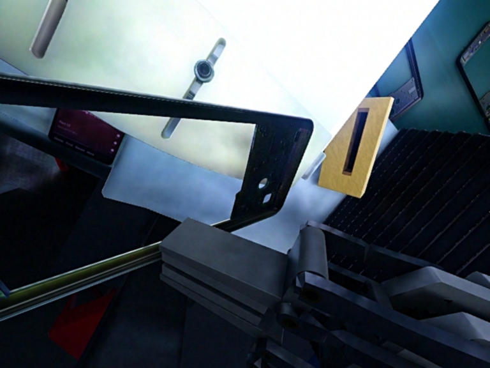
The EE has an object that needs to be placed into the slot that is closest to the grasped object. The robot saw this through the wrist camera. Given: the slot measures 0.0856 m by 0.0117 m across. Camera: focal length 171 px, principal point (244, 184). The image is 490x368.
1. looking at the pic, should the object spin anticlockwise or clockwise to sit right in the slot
anticlockwise
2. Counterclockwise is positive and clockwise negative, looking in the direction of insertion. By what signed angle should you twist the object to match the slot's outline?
+13°
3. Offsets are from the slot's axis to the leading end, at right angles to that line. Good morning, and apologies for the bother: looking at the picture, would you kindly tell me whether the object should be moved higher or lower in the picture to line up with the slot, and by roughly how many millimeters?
Higher, by 5.0 mm
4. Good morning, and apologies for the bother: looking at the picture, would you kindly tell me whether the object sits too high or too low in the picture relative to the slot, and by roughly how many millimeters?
Too low, by 5.0 mm
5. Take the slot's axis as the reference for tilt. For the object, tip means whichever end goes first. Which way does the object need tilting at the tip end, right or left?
Left
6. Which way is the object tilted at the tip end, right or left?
Right
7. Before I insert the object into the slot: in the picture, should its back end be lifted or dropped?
Dropped
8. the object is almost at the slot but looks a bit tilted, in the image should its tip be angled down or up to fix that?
its tip should be angled up.
